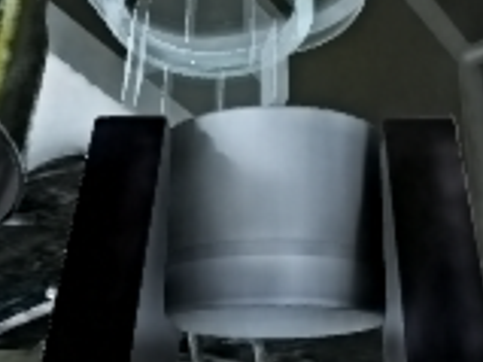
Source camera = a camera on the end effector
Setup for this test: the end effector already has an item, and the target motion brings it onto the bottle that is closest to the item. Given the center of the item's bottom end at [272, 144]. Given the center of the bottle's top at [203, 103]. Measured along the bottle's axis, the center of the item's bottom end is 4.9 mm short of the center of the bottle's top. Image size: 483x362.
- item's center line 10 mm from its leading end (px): [273, 237]
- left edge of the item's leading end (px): [161, 143]
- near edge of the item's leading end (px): [278, 103]
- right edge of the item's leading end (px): [382, 144]
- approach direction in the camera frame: [0.05, -0.75, 0.66]
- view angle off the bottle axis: 54°
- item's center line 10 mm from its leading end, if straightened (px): [272, 228]
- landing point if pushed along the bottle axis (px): [272, 106]

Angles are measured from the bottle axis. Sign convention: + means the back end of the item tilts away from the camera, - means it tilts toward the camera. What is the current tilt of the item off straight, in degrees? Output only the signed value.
+15

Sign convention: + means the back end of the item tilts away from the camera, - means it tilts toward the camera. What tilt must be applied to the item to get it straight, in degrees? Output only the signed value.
-15

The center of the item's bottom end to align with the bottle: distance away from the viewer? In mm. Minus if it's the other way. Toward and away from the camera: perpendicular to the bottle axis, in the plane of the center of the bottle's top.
-0.1
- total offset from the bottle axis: 7.4 mm
